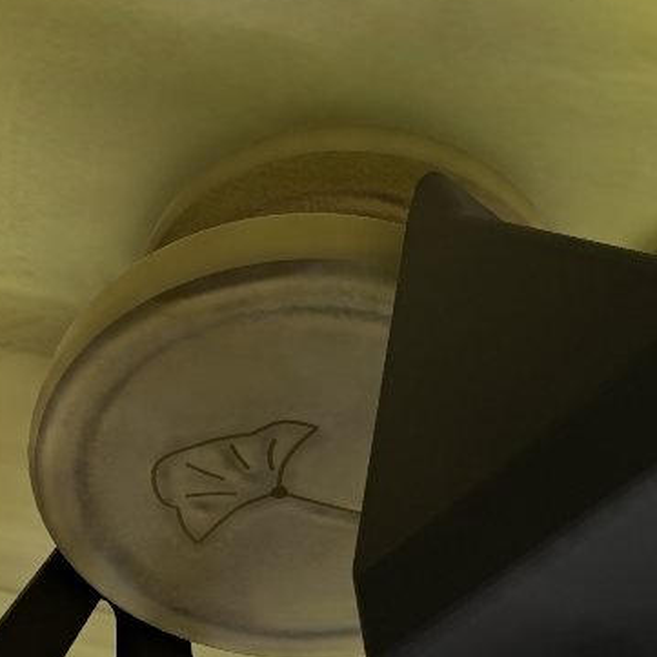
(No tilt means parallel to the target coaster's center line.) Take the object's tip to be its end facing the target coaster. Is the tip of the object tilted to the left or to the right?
The tip is tilted to the left.

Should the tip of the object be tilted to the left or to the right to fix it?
The tip should be tilted to the right.

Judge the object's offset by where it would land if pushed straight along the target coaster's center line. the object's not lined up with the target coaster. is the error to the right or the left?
to the left

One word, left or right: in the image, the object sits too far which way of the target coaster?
left

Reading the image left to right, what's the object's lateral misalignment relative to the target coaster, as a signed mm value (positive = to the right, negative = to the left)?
-7 mm
